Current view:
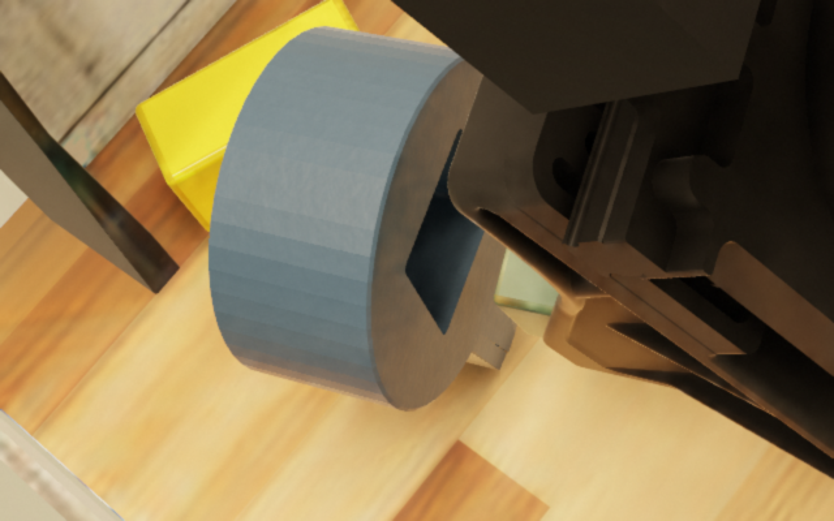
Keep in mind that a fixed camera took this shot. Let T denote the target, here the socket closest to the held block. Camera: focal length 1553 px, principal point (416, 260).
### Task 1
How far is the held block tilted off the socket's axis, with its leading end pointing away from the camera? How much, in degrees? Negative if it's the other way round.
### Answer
-2
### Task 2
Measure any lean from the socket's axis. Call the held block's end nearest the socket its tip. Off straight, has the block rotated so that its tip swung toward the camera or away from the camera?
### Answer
Toward the camera
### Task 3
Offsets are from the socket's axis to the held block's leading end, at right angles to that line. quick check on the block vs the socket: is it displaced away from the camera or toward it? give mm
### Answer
toward the camera, 1.8 mm
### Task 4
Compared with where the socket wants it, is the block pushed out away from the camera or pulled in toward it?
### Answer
Pulled in
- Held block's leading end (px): (526, 248)
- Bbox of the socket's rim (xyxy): [403, 125, 495, 337]
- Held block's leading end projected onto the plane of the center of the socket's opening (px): (449, 231)
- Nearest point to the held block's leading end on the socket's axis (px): (528, 251)
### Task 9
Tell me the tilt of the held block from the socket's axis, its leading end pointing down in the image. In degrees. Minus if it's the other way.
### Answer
1
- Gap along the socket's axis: 17.0 mm
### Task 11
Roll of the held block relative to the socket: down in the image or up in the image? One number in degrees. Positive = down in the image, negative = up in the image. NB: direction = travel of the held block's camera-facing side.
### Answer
11
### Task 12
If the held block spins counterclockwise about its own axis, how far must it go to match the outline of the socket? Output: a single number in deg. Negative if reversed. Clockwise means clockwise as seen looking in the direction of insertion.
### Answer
-11
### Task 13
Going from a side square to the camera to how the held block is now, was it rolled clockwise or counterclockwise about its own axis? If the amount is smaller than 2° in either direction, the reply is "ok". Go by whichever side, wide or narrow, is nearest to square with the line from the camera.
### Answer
Clockwise
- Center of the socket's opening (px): (452, 234)
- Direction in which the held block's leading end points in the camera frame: [-0.92, -0.19, 0.34]
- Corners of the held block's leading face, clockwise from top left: (528, 156), (559, 199), (524, 334), (489, 303)
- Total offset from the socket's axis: 1.8 mm
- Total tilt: 3°
